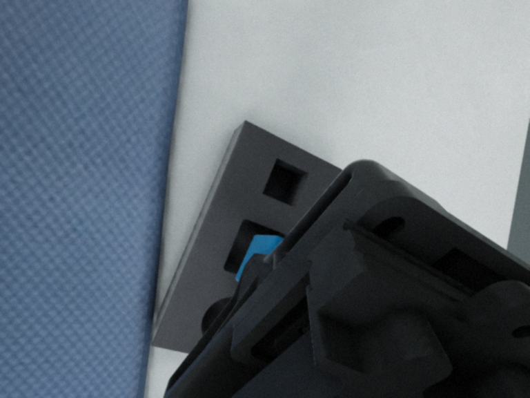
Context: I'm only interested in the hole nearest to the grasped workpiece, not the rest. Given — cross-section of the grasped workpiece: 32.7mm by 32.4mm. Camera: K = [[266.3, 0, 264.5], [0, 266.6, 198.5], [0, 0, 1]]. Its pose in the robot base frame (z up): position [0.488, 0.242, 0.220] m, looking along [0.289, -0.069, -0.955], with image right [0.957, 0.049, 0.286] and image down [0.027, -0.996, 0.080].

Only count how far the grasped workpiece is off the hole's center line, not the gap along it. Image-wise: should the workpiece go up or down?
Up

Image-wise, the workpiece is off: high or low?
Low

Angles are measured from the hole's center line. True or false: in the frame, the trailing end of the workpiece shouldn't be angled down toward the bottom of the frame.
False

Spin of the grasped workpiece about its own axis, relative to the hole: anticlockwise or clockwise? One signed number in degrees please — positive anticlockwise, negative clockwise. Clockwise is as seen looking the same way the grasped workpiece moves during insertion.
-6

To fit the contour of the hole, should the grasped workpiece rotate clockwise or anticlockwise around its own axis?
anticlockwise

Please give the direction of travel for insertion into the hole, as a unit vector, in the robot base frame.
[0.00, 0.00, -1.00]

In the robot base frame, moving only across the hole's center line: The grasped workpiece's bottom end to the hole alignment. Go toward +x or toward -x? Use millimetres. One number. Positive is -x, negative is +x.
+3

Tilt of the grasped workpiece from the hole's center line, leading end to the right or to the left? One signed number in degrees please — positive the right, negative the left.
-3

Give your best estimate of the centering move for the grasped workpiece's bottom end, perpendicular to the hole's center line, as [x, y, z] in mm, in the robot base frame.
[-3.2, 6.4, 0.0]
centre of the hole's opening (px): (257, 252)
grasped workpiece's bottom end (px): (266, 266)
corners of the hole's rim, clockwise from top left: (243, 218), (290, 236), (271, 285), (222, 269)
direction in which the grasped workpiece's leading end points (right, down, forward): [-0.33, 0.13, 0.93]
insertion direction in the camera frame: [-0.29, -0.08, 0.95]
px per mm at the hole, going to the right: 1.4
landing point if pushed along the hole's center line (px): (261, 261)
